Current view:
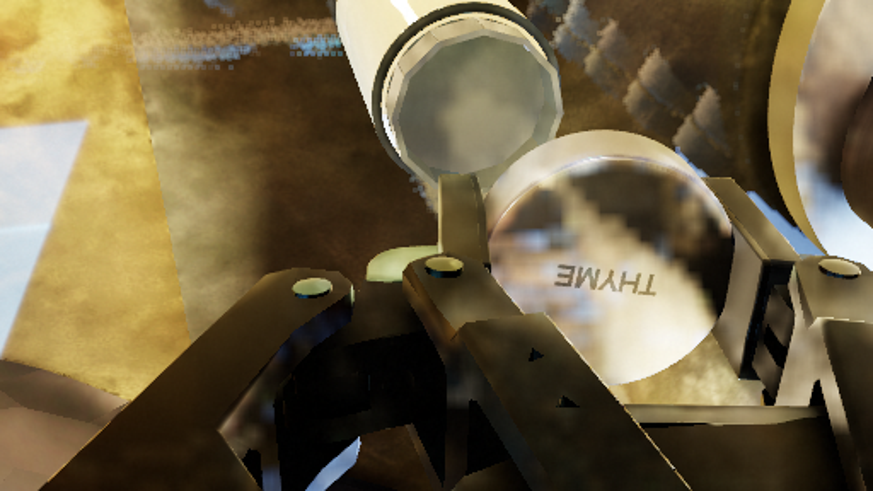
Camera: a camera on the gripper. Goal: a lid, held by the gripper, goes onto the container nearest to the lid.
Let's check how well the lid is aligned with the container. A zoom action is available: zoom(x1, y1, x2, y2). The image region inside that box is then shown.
zoom(310, 0, 780, 470)
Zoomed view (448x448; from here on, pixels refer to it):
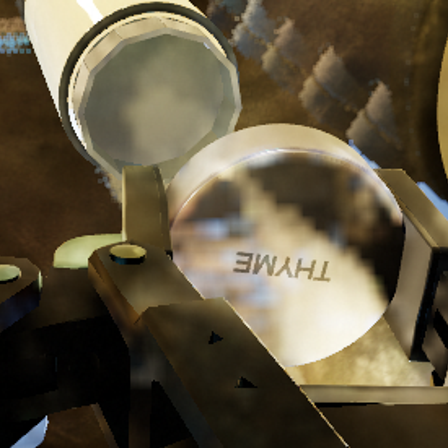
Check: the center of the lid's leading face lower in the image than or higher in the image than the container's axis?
lower
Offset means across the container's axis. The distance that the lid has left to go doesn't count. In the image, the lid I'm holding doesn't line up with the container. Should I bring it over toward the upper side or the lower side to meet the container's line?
upper
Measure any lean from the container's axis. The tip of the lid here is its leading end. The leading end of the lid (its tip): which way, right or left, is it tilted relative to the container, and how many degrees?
Right, 9.5°
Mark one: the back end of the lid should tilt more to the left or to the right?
right
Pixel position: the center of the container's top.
(161, 110)
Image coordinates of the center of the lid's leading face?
(269, 234)
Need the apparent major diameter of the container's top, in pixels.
169 px
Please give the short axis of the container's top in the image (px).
150 px
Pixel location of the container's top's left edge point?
(77, 116)
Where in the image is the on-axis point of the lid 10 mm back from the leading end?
(280, 259)
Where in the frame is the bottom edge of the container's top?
(159, 186)
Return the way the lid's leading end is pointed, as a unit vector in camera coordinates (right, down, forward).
[-0.03, -0.43, 0.90]
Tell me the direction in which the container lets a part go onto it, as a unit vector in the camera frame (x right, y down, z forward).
[-0.20, -0.48, 0.85]
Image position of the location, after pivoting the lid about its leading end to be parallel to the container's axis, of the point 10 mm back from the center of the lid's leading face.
(289, 262)
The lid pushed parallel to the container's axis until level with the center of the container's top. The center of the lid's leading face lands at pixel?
(203, 143)
